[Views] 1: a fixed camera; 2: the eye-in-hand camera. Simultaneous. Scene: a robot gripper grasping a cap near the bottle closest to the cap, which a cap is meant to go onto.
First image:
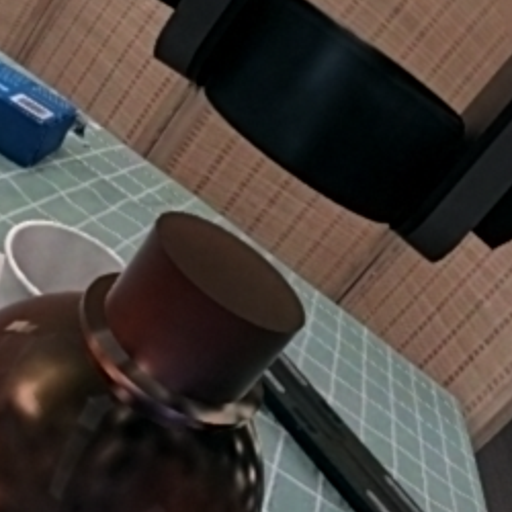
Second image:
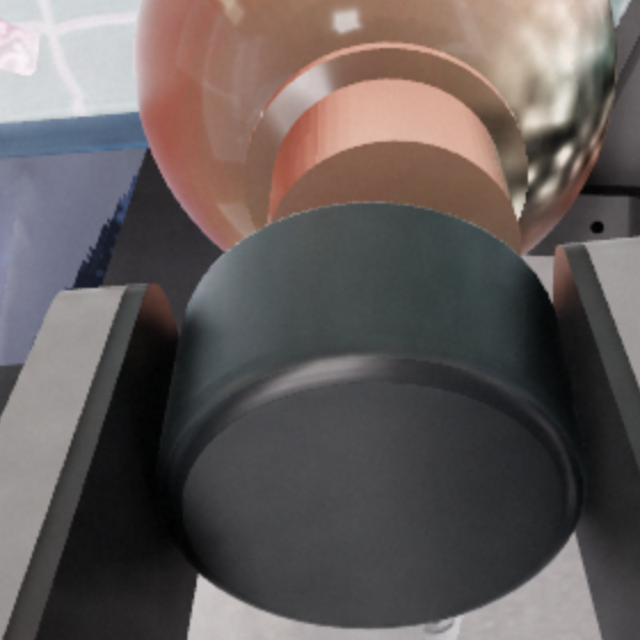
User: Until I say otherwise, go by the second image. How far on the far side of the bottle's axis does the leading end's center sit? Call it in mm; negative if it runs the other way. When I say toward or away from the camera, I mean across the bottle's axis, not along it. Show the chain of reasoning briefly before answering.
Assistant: The second image: leading end at (371, 359), bottle at (394, 259)
The first image: leading end at (301, 150), bottle at (234, 267)
Let g be the gap along the axis, d the offset away from the second image's camera, and s the offset to the right in the second image
s ≈ -2.7 mm
In the second image it looks 8.0 mm out along the axis: 0.54 g + 0.84 d + 0.02 s = 8.0
In the first image it looks 17.7 mm out along the axis: 0.94 g - 0.35 d - 0.01 s = 17.7
Solving: g = 18.1 mm, d = -2.0 mm
Final answer: -2.0
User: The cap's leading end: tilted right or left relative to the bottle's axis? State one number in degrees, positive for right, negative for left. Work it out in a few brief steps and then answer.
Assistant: Leading end at (371, 359)
10 mm back along its center line: (373, 450)
If it were straight, that would be at (376, 444)
The difference has a component of 3.4 px left
At about 13.57 px/mm, that's 3.4 / 13.57 = 0.3 mm
Its rear end leans asin(0.3 / 10) = 2° that way, so its leading end points right
Final answer: 2
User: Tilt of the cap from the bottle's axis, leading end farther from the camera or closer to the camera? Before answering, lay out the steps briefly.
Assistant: If it were straight, the cap would be seen about 39° from end-on
It's seen about 42° from end-on
Its rear end leans 42 - 39 = 3° farther from the camera, so its leading end points closer to the camera
Final answer: Closer
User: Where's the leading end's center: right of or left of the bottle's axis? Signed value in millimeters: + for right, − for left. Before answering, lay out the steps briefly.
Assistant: Leading end at (371, 359), bottle at (394, 259)
Gap along the axis ≈ 18.1 mm
Pushed straight on, it lands at (365, 242)
Its miss has a component of 27.4 px left
Scale that way ≈ 10.32 px/mm
Offset = 27.4 / 10.32 = 2.7 mm
Final answer: -2.7
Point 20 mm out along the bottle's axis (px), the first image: (324, 152)
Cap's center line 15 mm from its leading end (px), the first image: (370, 60)
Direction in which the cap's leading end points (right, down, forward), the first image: [-0.58, 0.69, 0.43]
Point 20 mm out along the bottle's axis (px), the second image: (406, 392)
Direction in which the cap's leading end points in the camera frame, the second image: [-0.04, -0.67, 0.74]
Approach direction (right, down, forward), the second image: [-0.06, -0.63, 0.78]
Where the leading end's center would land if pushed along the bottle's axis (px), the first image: (222, 252)
